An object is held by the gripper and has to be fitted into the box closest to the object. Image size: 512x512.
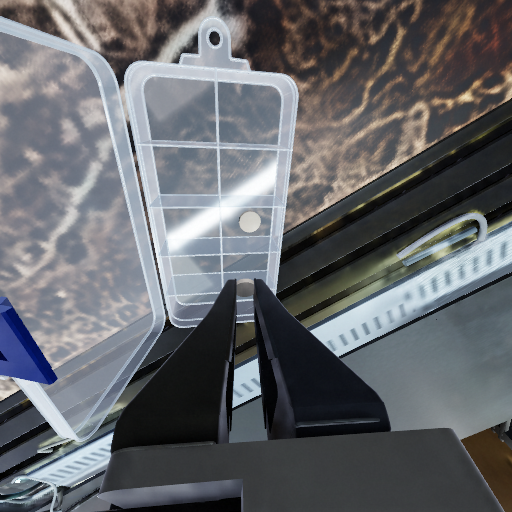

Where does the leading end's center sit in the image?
x=244, y=284

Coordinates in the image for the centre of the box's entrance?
x=250, y=272

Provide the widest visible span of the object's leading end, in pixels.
23

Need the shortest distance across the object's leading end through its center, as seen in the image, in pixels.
15

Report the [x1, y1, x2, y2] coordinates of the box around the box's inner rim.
[222, 252, 279, 291]

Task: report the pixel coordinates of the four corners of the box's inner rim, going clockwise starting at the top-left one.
x=222, y=255, x=279, y=252, x=275, y=288, x=223, y=291

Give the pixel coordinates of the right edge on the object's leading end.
x=256, y=282

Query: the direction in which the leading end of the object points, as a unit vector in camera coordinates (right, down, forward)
[-0.08, -0.67, 0.73]

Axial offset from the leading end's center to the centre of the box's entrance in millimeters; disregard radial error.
6 mm

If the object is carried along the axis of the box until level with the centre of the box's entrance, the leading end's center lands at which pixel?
x=243, y=277

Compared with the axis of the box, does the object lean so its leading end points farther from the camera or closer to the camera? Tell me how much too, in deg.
11° closer

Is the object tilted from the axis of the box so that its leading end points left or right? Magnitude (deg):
7° right

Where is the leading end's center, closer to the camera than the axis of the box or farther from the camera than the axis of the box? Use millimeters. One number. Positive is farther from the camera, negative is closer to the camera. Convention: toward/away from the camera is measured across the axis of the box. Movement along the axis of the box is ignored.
+2

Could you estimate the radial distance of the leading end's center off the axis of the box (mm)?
5
